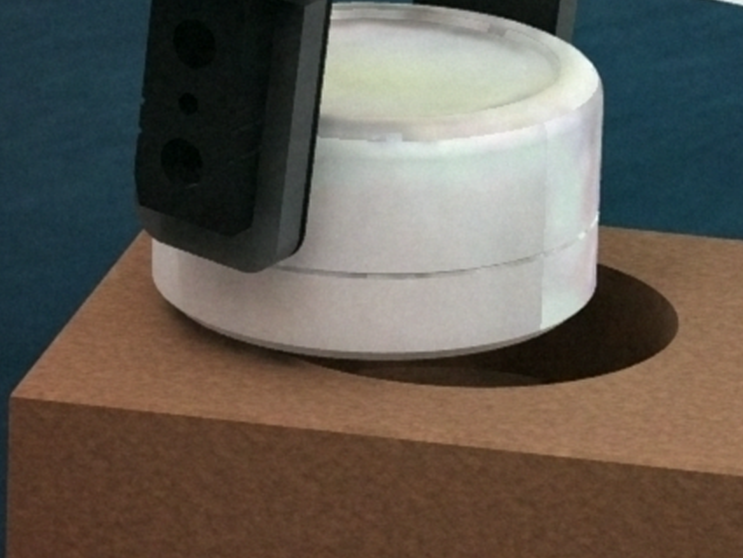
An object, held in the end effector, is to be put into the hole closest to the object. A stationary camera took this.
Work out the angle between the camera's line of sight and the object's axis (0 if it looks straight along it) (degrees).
70

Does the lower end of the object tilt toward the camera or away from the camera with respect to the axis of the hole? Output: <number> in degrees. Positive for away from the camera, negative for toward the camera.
1

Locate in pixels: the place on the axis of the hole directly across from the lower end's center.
(456, 295)

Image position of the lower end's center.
(374, 285)

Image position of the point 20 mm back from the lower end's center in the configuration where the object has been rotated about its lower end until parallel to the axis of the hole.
(380, 144)

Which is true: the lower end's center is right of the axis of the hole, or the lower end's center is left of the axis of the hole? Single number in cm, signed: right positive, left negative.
-1.10

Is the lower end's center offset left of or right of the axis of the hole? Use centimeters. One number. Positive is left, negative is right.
1.10

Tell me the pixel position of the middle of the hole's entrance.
(455, 310)

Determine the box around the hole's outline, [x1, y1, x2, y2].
[231, 238, 677, 387]

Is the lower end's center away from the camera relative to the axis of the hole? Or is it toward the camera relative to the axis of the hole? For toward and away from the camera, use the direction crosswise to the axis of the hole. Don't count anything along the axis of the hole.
Away

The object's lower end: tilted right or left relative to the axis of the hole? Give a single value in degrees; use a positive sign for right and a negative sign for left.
1

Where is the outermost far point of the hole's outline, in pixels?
(456, 239)

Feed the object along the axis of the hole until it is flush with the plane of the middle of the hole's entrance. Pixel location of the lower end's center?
(373, 300)
